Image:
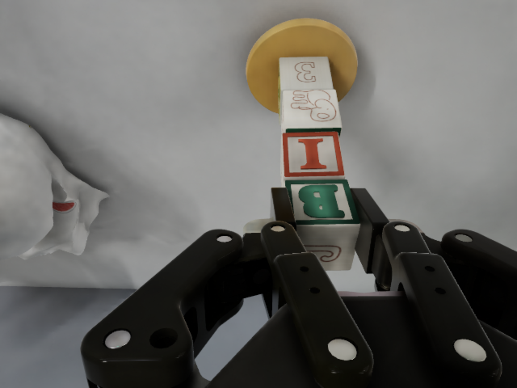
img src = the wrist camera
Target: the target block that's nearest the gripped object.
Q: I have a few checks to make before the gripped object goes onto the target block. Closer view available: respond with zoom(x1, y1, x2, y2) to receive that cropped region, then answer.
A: zoom(260, 150, 410, 300)
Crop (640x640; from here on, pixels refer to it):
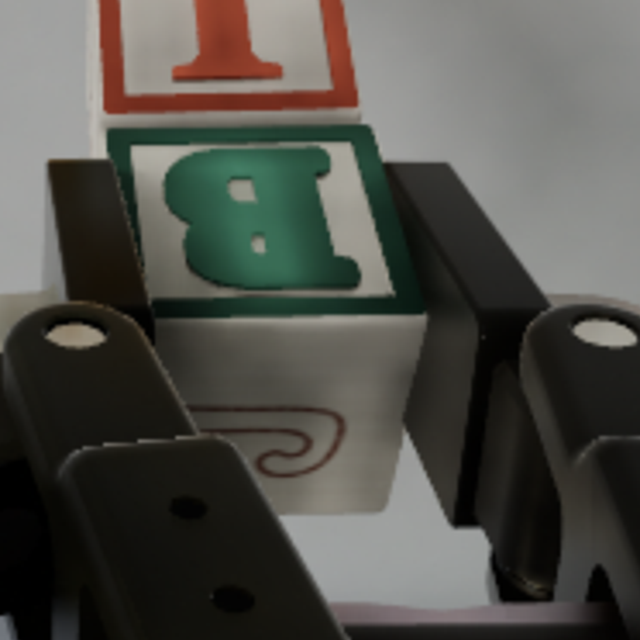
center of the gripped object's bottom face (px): (225, 225)
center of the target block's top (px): (221, 190)
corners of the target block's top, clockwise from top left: (97, 117), (367, 111), (329, 255), (93, 260)
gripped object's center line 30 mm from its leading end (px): (261, 425)
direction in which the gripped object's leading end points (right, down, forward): [-0.01, -0.65, 0.76]
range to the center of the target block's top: 19.4 cm
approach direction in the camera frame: [0.00, -0.83, 0.56]
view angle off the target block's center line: 56 deg
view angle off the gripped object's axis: 43 deg
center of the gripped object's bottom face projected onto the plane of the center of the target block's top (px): (219, 166)
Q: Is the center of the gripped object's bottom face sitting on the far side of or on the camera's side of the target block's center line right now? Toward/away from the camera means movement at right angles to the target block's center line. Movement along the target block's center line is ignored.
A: camera's side
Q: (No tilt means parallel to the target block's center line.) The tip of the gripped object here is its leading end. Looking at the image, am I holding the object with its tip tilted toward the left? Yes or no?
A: Yes
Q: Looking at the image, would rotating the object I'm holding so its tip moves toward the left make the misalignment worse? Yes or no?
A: Yes
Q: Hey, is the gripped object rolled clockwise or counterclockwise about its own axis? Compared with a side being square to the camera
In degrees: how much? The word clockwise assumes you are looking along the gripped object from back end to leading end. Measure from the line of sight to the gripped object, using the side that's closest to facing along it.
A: clockwise, 12 deg
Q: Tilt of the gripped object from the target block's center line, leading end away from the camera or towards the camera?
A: away
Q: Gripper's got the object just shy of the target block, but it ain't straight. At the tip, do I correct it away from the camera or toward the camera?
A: Toward
